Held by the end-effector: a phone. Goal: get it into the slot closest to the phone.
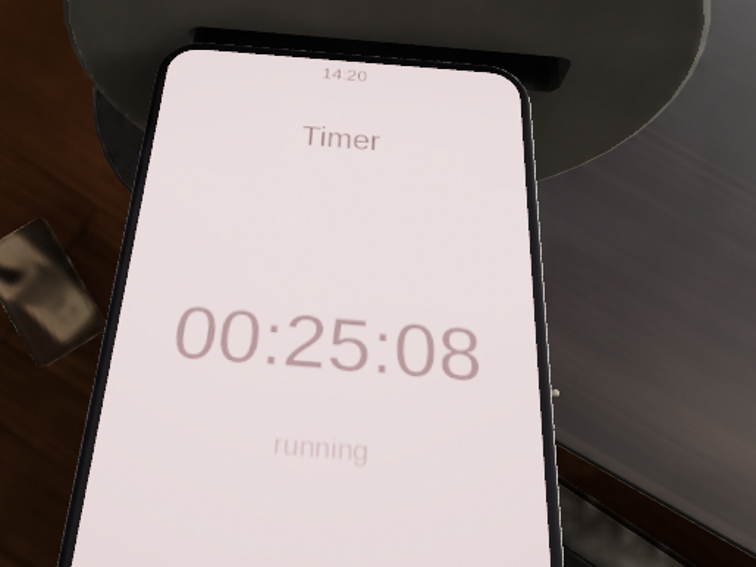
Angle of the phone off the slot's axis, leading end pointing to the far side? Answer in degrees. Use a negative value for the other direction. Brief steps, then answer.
If it were straight, the phone would be seen about 54° from end-on
It's seen about 51° from end-on
Its back end leans 54 - 51 = 3° to the near side, so its leading end points to the far side
=> +3
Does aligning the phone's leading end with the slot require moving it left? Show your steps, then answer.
Leading end at (344,64), slot at (378,60)
Gap along the axis ≈ 1.4 mm
Pushed straight in, it lands at (344,59)
Its miss has a component of 33.5 px left
Scale that way ≈ 4.82 px/mm
Offset = 33.5 / 4.82 = 7.0 mm
=> No
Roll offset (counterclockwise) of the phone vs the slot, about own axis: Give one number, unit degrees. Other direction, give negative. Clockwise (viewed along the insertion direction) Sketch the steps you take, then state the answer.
Across its leading end, its midline runs from (183,51) to (505,77)
Matched to the slot, that would run from (183,50) to (504,78)
So it's rolled about 1° counterclockwise
=> +1
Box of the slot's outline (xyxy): [187, 25, 574, 92]
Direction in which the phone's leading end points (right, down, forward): [0.06, -0.83, 0.55]
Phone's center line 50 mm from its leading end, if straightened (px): (331,290)
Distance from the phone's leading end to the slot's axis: 6.9 mm
